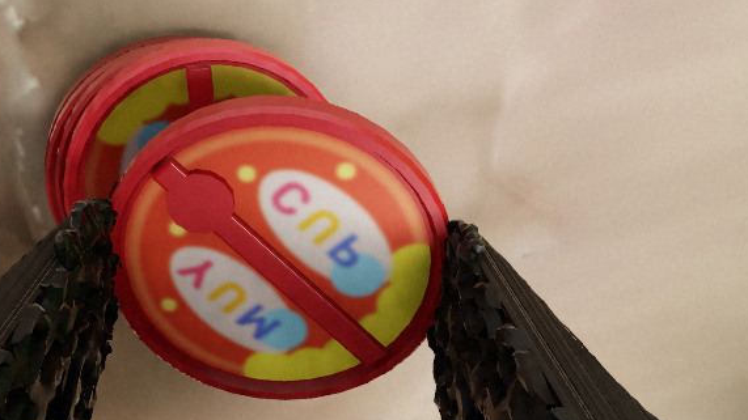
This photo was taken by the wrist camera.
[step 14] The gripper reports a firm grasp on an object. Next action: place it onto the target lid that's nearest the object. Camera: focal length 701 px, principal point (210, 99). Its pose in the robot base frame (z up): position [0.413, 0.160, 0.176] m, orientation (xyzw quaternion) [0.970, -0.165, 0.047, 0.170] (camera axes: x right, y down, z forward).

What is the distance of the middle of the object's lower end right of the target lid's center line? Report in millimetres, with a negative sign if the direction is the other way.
6
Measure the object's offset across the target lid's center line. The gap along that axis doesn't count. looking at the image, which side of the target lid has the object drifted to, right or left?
right
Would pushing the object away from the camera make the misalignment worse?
Yes
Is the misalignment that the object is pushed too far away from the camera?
Yes
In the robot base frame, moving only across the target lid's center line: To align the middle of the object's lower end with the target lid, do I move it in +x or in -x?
-x
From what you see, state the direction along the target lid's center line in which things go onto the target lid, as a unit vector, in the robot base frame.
[0.00, 0.00, -1.00]
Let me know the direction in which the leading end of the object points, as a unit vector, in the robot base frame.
[0.26, -0.01, -0.96]
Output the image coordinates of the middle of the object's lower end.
(274, 251)
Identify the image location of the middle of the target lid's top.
(210, 188)
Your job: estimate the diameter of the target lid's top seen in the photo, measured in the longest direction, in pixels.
291
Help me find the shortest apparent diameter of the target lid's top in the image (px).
260
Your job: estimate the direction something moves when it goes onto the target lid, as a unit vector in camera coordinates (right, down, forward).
[-0.15, -0.31, 0.94]
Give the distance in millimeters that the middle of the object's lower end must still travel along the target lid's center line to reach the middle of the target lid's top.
20 mm
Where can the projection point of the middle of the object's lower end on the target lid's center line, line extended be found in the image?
(231, 248)
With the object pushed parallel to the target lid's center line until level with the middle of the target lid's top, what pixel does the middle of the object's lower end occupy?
(247, 191)
